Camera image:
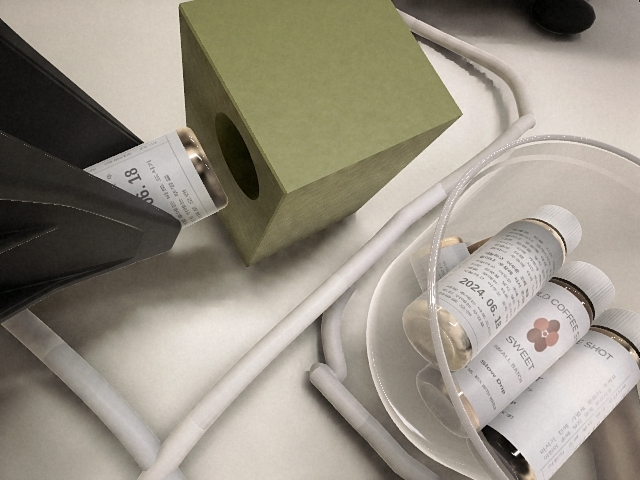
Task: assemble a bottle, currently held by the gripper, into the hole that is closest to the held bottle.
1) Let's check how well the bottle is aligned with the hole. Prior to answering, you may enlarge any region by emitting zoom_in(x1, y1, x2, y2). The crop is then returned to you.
zoom_in(150, 60, 320, 230)
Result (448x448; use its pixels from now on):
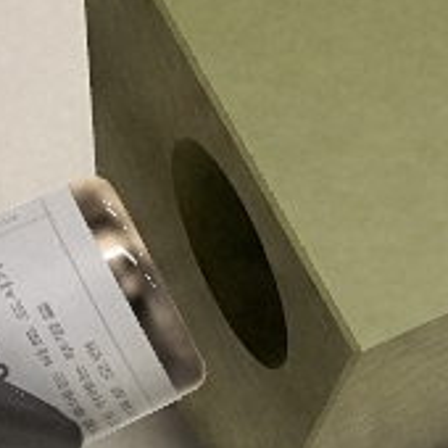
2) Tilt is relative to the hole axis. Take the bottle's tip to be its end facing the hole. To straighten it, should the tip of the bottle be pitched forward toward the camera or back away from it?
The tip should be pitched back away from the camera.
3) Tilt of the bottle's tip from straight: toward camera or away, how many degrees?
Toward, 11.2°
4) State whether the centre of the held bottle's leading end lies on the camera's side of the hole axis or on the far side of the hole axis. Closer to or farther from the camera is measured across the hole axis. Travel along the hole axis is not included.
far side
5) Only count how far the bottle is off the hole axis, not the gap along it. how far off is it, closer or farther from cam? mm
farther, 4.6 mm
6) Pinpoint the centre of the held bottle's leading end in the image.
(159, 278)
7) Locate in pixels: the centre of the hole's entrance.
(227, 258)
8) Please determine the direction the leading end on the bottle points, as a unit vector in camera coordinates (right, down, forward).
[0.87, -0.46, 0.17]
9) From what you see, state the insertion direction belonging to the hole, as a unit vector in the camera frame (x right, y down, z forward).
[0.82, -0.43, 0.37]
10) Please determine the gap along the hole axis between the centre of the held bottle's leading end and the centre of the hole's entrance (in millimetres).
6.2
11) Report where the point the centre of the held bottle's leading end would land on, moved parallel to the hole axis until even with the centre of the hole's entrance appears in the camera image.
(214, 257)
